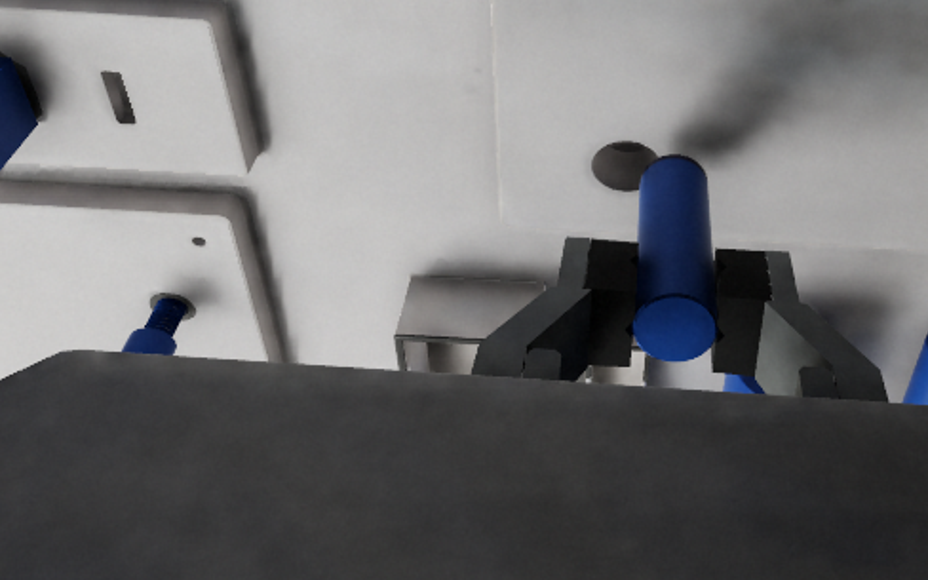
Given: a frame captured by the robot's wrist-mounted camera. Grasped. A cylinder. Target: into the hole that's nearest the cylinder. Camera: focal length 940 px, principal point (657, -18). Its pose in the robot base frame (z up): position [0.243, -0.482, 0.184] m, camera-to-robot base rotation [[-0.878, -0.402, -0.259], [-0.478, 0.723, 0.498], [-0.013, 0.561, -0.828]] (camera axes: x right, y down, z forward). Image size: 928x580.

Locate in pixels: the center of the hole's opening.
(626, 167)
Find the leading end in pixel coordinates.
(673, 182)
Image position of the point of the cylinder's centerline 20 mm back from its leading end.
(674, 234)
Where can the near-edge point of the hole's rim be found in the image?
(626, 141)
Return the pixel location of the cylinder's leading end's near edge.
(675, 153)
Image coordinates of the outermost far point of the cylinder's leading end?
(672, 211)
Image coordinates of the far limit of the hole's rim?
(626, 191)
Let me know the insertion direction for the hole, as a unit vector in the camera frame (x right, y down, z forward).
[0.01, -0.56, 0.83]
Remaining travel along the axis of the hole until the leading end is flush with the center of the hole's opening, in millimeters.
8 mm
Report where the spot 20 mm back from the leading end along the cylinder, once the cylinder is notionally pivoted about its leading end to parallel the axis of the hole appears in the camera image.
(673, 251)
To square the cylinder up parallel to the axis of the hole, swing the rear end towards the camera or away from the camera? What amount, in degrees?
13.4 degrees away
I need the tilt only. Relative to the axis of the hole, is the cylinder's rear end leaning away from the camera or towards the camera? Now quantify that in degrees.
13.4 degrees towards
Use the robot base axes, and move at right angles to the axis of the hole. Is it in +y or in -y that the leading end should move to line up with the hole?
+y
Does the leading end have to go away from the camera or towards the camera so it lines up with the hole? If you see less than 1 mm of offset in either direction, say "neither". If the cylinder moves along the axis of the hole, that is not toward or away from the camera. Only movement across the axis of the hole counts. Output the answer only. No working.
away
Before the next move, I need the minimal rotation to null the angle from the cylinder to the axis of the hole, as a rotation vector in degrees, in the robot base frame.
[-12, -6, 0]
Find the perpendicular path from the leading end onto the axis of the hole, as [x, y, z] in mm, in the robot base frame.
[8.3, 8.6, 0.0]
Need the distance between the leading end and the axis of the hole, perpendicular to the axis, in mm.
12
